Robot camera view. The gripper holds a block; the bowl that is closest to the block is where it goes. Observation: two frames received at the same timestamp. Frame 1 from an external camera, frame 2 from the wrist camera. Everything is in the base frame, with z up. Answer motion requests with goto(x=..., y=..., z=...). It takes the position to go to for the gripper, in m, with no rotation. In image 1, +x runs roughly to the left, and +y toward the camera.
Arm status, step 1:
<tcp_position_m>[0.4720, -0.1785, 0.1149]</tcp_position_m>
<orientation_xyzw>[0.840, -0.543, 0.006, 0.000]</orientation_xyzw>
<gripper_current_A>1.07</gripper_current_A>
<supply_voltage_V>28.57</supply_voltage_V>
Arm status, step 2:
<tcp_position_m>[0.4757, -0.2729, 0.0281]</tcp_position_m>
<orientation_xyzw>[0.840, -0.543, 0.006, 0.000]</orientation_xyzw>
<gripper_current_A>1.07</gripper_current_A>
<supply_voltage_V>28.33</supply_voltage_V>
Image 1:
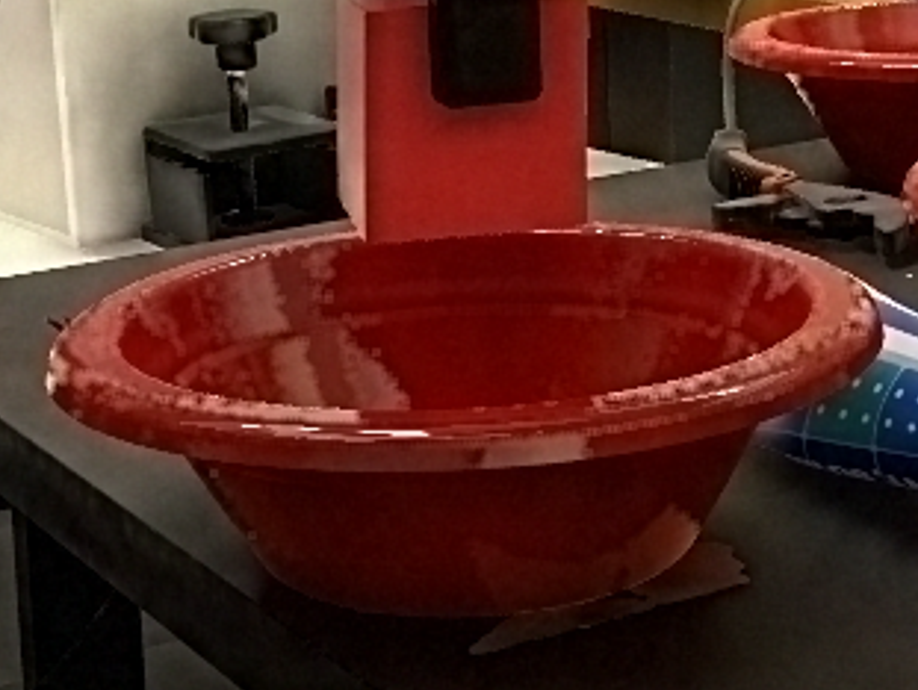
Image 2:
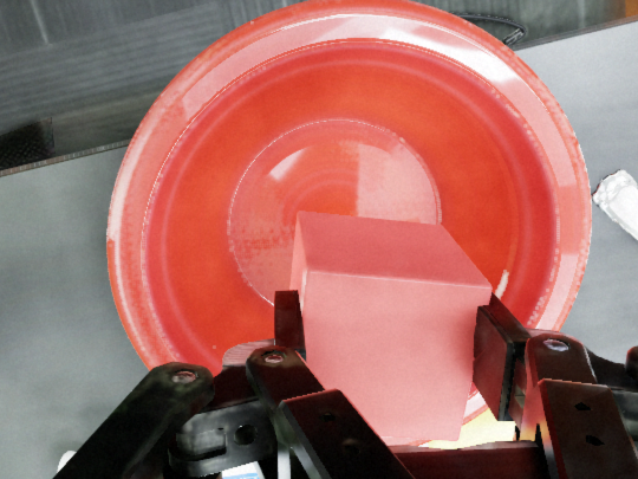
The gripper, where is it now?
[0.4757, -0.2729, 0.0281]
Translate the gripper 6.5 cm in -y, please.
goto(x=0.4757, y=-0.3379, z=0.0281)
